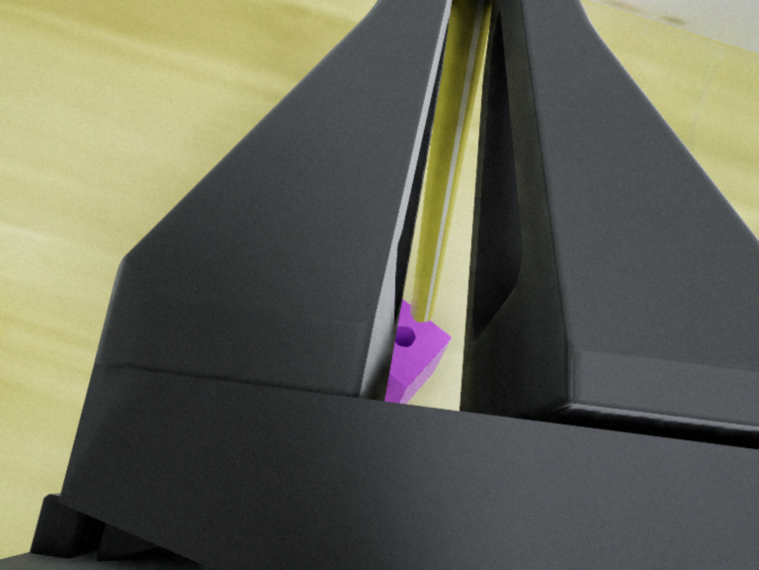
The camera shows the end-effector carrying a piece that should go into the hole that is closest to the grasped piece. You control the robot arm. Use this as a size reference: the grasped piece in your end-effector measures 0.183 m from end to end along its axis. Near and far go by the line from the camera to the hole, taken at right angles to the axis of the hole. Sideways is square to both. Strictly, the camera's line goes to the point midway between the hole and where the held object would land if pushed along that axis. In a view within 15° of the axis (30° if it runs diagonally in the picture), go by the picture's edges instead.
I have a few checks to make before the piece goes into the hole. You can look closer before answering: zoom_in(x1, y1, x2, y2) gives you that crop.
zoom_in(370, 260, 520, 410)
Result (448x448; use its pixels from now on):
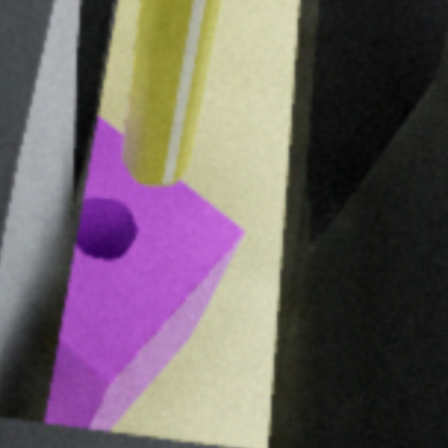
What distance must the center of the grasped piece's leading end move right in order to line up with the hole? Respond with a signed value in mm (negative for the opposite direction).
-2.9
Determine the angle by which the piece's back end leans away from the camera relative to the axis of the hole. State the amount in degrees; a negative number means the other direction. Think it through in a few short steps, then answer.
Leading end at (156, 156)
30 mm back along its center line: (178, 15)
If it were straight, that would be at (216, 5)
The difference has a component of 21.8 px toward the camera
At about 8.48 px/mm, that's 21.8 / 8.48 = 2.6 mm
Its back end leans asin(2.6 / 30) = 5° that way, so its leading end points away from the camera
Final answer: -5
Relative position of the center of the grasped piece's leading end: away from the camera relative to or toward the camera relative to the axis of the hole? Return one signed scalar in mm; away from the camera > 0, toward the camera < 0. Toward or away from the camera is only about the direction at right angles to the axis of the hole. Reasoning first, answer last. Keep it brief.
Leading end at (156, 156), hole at (102, 227)
Gap along the axis ≈ 27.3 mm
Pushed straight in, it lands at (113, 265)
Its miss has a component of 31.0 px toward the camera
Scale that way ≈ 7.2 px/mm
Offset = 31.0 / 7.2 = 4.3 mm
Final answer: -4.3
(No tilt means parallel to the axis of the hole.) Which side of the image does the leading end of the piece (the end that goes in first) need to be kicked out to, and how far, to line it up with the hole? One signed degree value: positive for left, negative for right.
6°
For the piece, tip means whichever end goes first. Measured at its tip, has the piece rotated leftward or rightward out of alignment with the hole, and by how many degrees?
Rightward, 6°
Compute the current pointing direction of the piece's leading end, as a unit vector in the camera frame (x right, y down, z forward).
[-0.01, 0.49, 0.87]
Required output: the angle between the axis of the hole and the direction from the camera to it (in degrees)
29
